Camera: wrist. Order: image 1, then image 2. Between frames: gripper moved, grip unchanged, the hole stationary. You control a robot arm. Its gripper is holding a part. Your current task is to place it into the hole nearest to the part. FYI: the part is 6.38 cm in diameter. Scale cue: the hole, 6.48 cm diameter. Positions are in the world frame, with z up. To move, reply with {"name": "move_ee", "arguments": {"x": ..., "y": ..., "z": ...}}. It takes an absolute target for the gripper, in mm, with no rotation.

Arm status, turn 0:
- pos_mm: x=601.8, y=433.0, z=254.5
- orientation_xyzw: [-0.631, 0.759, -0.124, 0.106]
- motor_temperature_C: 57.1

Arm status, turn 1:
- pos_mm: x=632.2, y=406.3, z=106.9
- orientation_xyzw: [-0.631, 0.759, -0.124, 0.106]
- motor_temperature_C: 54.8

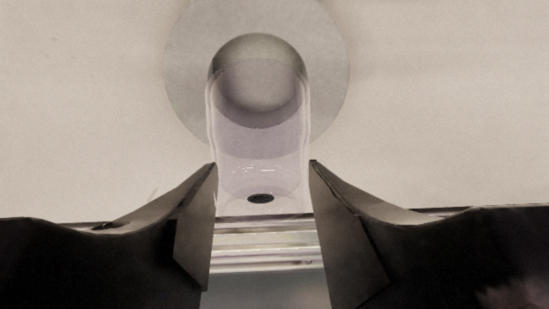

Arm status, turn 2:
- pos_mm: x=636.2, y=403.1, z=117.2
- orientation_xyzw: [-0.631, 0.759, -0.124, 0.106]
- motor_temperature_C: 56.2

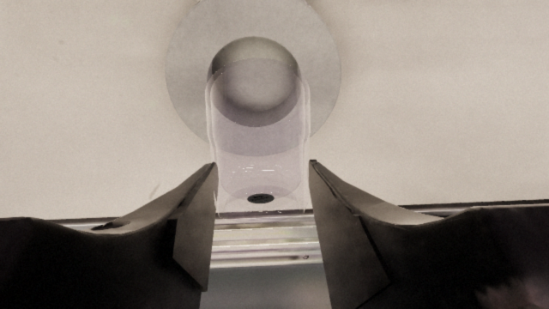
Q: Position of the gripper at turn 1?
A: x=632.2, y=406.3, z=106.9
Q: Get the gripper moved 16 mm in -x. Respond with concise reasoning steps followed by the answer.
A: Now at x=636.2, y=403.1, z=117.2
Move by x=-16.0, y=0.0, z=0.0
x: 636.2 - 16.0 = 620.2
y: 403.1 + 0.0 = 403.1
z: 117.2 + 0.0 = 117.2
=> {"name": "move_ee", "arguments": {"x": 620.2, "y": 403.1, "z": 117.2}}
